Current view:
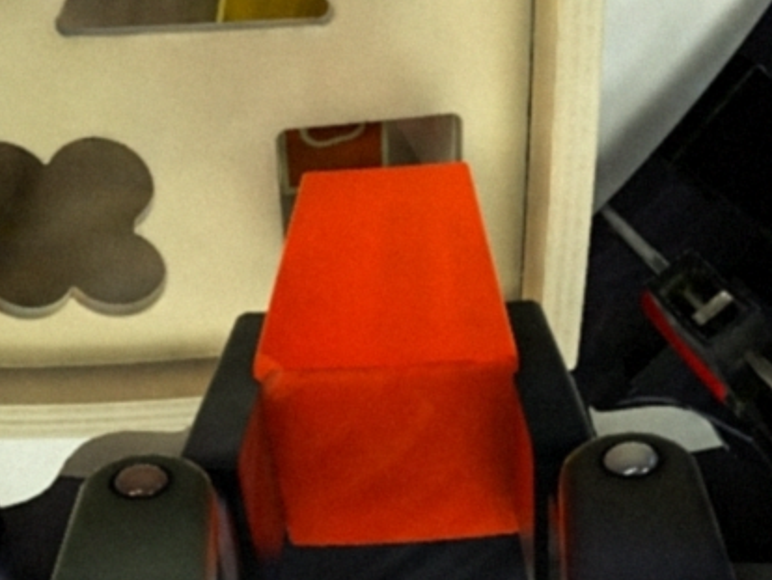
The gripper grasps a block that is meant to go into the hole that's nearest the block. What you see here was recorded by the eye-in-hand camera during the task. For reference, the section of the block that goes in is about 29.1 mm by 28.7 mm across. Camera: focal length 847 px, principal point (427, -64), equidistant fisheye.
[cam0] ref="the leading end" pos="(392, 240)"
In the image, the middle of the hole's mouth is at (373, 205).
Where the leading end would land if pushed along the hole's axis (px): (377, 206)
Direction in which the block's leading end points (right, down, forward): [-0.05, -0.10, 0.99]

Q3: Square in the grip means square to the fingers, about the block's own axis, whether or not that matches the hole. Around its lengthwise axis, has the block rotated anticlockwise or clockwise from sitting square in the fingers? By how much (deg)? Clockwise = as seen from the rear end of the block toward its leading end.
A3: 1.4° anticlockwise
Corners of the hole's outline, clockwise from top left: (275, 130), (462, 112), (459, 268), (288, 291)

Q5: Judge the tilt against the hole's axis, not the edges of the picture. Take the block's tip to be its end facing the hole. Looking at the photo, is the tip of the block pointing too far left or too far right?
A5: It's pointing too far right.

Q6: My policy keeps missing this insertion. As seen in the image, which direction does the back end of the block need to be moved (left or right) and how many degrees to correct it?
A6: Right, 10.1 degrees

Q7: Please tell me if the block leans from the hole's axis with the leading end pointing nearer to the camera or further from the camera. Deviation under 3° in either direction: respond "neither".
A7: Further

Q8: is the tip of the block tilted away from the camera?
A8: yes
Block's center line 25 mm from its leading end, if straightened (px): (430, 320)
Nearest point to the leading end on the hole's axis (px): (388, 239)

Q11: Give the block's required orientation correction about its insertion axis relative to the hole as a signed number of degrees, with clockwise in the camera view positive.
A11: 3.5°

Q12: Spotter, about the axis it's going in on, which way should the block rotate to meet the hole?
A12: Clockwise
